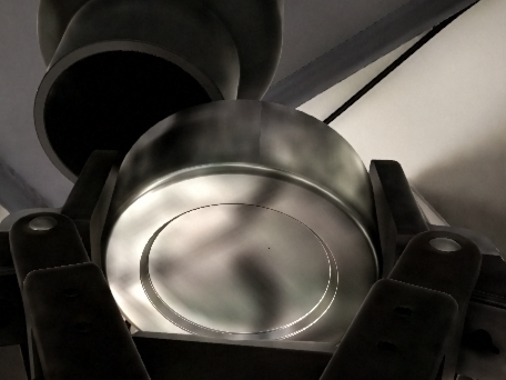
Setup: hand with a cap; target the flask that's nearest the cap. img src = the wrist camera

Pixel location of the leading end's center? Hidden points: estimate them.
(241, 206)
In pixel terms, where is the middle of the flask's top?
(131, 129)
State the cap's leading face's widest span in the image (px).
259 px
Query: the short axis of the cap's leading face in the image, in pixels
197 px
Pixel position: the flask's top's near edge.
(142, 40)
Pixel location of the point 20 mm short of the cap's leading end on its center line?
(238, 269)
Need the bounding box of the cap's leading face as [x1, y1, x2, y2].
[116, 97, 373, 295]
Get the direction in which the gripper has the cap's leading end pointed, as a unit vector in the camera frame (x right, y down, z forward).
[0.12, -0.62, 0.78]
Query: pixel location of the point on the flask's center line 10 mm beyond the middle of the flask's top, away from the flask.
(124, 153)
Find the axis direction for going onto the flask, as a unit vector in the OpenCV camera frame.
[0.14, -0.62, 0.78]
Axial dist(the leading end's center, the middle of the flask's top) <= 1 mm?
no
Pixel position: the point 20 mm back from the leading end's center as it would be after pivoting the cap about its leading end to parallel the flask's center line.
(236, 269)
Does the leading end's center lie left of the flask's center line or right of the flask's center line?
right
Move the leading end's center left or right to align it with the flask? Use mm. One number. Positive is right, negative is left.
-28.6
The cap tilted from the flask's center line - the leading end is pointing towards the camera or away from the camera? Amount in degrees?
0.0°
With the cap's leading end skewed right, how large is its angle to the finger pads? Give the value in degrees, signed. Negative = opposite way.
+0.5
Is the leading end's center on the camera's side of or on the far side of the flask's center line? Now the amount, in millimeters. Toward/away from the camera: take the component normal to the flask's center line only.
far side, 0.2 mm
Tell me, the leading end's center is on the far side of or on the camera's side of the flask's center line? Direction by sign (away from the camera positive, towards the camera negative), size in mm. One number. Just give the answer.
+0.2
